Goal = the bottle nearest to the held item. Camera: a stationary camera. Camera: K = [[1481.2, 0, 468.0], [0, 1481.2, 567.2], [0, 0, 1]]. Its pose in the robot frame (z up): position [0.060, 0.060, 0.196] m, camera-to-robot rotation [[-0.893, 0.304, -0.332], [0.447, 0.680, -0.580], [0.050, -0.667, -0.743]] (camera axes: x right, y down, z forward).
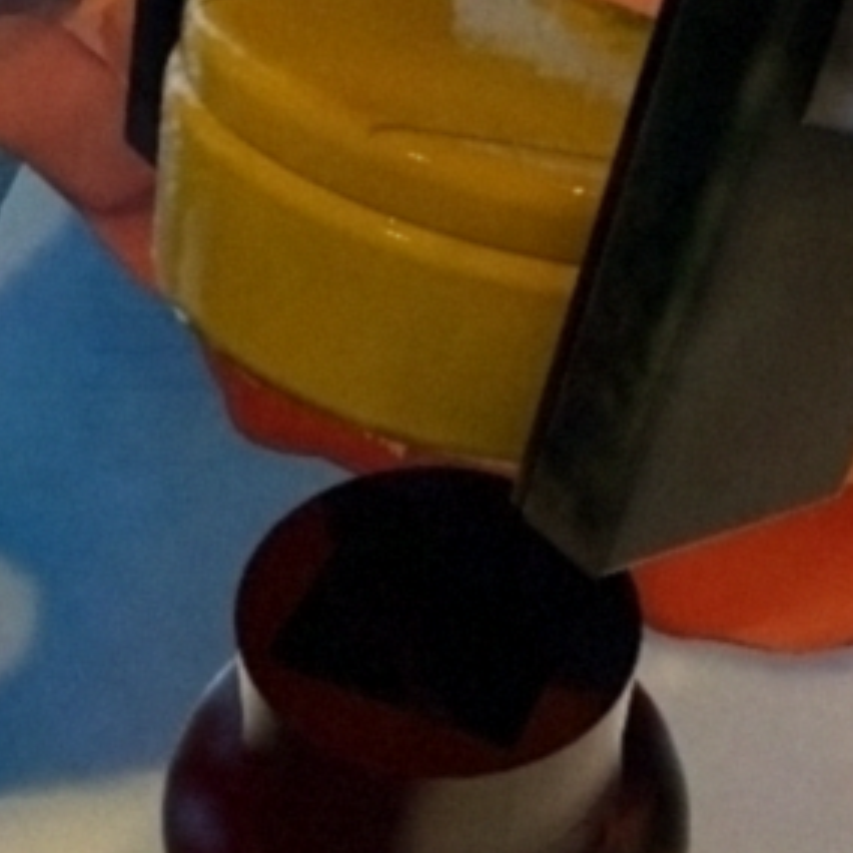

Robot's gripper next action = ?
Swing the held item's top 10.4° left and 12.2° closer to the camera, pivoting on its bottom. Then slide it straight on.
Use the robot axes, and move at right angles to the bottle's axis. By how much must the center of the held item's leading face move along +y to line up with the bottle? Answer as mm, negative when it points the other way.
0
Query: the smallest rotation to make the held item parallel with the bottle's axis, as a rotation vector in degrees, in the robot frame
[-6, 15, 0]
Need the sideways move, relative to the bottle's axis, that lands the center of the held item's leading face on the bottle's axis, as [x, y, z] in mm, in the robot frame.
[0.5, 0.4, 0.0]
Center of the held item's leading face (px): (461, 297)
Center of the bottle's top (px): (440, 607)
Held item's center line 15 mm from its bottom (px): (520, 73)
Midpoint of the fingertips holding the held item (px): (447, 329)
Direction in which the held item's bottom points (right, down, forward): [-0.24, 0.79, 0.57]
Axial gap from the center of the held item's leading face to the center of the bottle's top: 31 mm
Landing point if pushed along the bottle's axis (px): (444, 601)
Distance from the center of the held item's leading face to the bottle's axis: 1 mm
